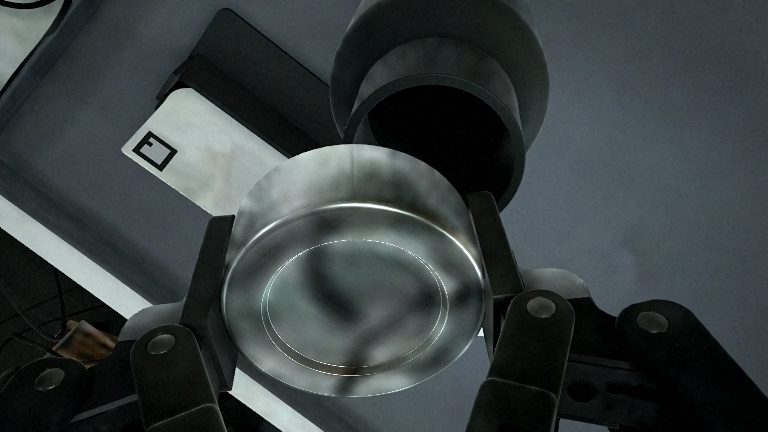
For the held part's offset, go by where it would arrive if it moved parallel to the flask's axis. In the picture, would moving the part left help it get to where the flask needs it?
No
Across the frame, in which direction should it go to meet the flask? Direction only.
right
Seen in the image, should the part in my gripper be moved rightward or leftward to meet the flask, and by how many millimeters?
Rightward, 15.6 mm
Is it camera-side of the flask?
No.
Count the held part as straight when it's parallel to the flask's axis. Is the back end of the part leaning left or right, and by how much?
Right, 9°
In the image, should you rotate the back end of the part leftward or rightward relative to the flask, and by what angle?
Leftward, 9°
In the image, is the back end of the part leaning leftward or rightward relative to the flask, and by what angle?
Rightward, 9°
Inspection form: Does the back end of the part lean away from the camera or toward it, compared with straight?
The back end leans 2° away from the camera.
